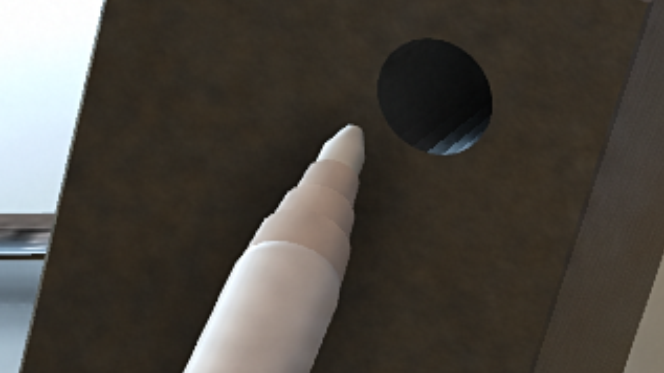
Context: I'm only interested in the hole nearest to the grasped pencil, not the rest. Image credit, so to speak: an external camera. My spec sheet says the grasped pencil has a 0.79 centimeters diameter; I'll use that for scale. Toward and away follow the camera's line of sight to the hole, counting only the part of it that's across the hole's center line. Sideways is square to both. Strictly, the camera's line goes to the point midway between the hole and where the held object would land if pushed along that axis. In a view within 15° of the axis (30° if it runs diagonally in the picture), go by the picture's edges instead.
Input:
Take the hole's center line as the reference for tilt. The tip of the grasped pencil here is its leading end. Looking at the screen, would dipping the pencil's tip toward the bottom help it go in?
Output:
Yes
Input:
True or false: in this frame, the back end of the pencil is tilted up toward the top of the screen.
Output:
False
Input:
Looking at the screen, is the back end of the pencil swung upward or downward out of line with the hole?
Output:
downward
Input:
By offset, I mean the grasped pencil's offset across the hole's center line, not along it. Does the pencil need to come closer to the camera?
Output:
Yes.
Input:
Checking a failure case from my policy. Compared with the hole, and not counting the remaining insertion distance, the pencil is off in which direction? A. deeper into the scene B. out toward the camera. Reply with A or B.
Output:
A
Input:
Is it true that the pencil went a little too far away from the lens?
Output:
Yes
